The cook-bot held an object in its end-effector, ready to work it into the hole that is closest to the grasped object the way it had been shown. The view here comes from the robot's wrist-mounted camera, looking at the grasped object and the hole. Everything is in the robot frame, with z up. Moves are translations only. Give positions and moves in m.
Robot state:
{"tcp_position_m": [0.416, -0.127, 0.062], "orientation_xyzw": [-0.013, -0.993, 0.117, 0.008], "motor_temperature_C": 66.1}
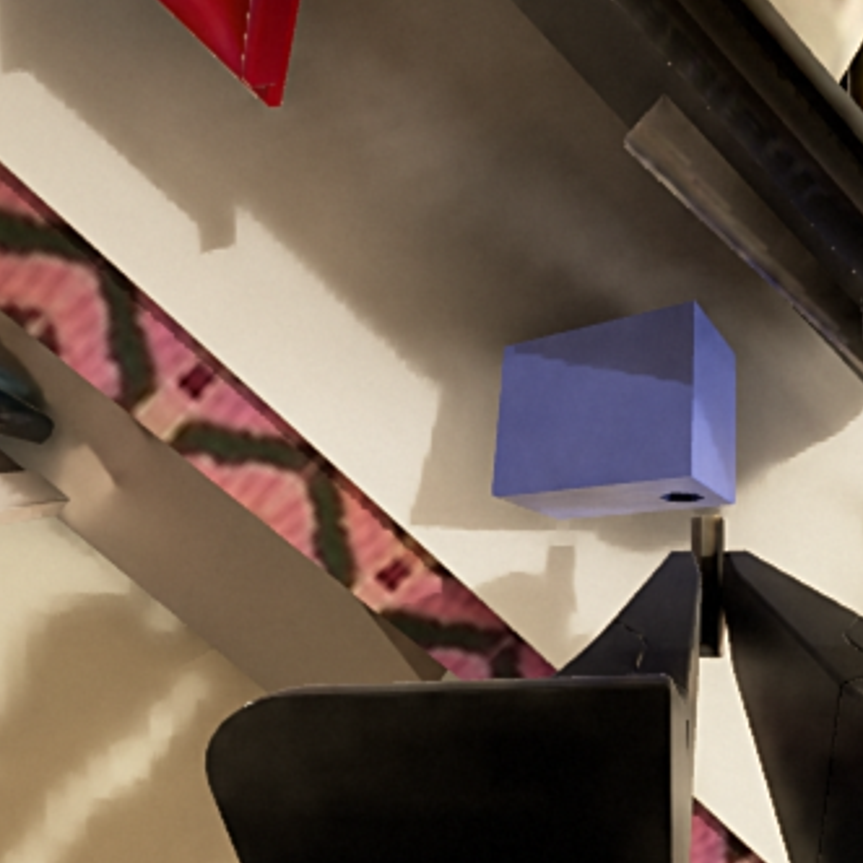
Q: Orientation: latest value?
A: [-0.013, -0.993, 0.117, 0.008]
